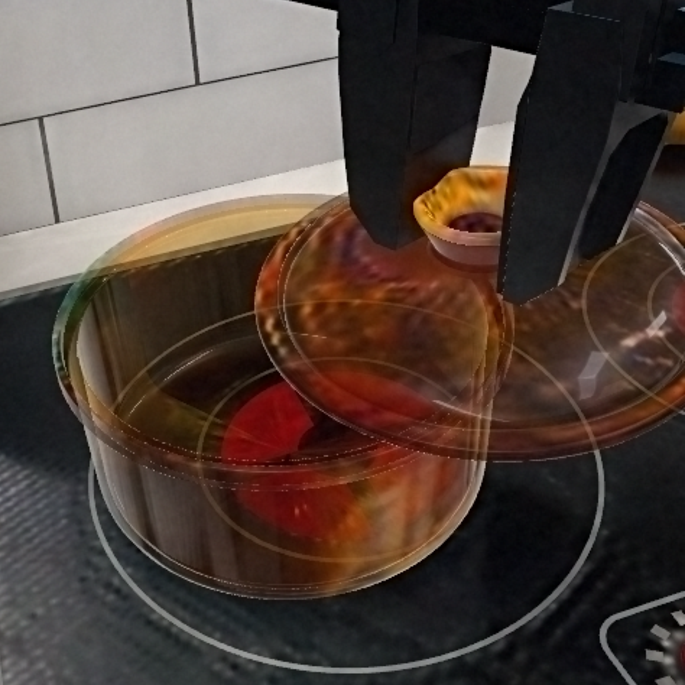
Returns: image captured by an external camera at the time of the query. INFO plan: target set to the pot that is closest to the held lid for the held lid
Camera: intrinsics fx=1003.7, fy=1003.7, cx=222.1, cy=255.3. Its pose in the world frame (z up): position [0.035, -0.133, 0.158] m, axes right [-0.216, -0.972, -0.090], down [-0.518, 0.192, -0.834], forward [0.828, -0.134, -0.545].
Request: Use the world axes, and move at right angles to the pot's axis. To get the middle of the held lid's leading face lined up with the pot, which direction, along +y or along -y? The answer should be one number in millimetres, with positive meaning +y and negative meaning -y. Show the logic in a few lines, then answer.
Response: Move right ≈ -37.7 mm, along [-0.34, -0.94, 0.00]
Move farther from the camera ≈ 1.0 mm, along [0.94, -0.34, 0.00]
y: -37.7 × -0.94 + 1.0 × -0.34 = 35.1 mm
Answer: +35.1

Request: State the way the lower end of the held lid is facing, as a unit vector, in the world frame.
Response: [0.04, -0.04, -1.00]

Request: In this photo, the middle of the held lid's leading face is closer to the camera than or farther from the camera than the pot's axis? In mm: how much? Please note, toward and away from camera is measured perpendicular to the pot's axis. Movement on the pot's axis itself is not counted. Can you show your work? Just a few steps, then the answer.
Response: Lower end at [480, 293], pot at [279, 313]
Gap along the axis ≈ 5.5 mm
Pushed straight on, it lands at [478, 317]
Its miss has a component of 3.1 px closer to the camera
Scale that way ≈ 3.15 px/mm
Offset = 3.1 / 3.15 = 1.0 mm
Answer: Closer, 1.0 mm

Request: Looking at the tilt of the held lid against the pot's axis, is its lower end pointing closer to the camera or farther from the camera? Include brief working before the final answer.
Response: If it were straight, the held lid would be seen about 55° from end-on
It's seen about 52° from end-on
Its tail end leans 55 - 52 = 3° closer to the camera, so its lower end points farther from the camera
Answer: Farther

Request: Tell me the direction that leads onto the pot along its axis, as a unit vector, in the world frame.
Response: [0.00, 0.00, -1.00]

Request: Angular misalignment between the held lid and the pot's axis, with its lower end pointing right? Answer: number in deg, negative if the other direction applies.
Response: +2

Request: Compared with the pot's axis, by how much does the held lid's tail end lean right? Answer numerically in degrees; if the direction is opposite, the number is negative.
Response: -2

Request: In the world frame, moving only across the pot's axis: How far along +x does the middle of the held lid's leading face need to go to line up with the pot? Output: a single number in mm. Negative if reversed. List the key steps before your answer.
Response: Move right ≈ -37.7 mm, along [-0.34, -0.94, 0.00]
Move farther from the camera ≈ 1.0 mm, along [0.94, -0.34, 0.00]
x: -37.7 × -0.34 + 1.0 × 0.94 = 13.8 mm
Answer: +13.8
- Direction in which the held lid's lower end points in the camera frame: [0.12, 0.81, 0.58]
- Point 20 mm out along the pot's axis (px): [272, 226]
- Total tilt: 3 degrees
